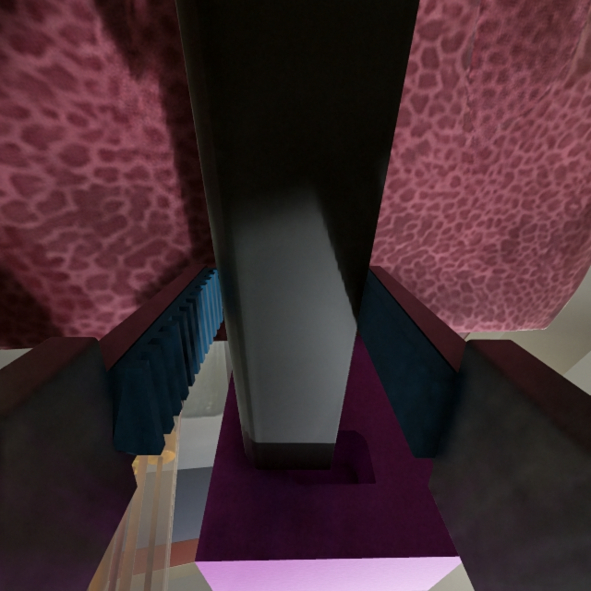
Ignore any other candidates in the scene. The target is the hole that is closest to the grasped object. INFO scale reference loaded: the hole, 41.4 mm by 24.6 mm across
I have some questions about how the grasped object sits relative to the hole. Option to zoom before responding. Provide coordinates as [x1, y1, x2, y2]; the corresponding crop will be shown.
[100, 150, 450, 500]
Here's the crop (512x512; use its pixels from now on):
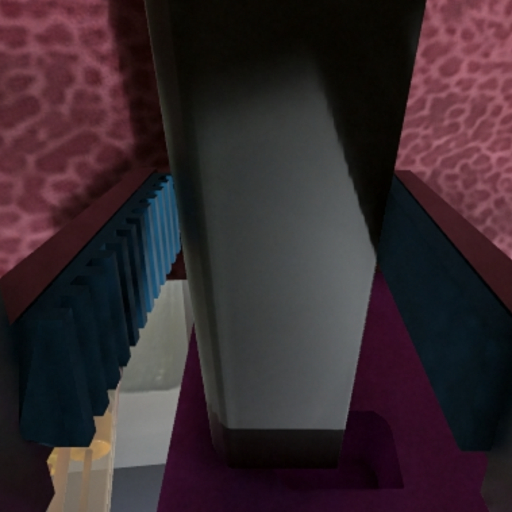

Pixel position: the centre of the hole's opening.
(332, 447)

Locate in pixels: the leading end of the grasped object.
(274, 432)

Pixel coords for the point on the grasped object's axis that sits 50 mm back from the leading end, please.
(275, 335)

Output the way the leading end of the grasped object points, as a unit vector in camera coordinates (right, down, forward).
[-0.02, 0.81, 0.58]

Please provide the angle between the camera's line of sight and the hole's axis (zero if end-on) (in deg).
27°

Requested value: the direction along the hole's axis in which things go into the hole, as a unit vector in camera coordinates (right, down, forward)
[-0.02, 0.81, 0.59]

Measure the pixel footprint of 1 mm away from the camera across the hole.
3.1

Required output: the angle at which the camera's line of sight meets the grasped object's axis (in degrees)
28°

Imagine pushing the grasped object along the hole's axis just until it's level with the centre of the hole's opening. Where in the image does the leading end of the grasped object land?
(274, 433)

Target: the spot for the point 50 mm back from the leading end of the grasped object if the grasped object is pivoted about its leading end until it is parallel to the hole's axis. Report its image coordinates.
(274, 335)

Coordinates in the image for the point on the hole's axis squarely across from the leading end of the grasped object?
(332, 447)

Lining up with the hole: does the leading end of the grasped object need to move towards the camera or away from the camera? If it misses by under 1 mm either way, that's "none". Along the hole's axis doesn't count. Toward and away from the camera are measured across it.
towards

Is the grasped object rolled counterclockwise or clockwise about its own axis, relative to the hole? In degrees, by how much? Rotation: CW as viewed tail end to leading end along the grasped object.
clockwise, 1°

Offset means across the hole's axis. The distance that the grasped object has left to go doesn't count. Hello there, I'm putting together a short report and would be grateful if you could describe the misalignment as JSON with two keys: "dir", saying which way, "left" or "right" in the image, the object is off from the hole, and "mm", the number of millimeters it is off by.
{"dir": "left", "mm": 19.3}

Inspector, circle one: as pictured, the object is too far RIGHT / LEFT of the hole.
Left
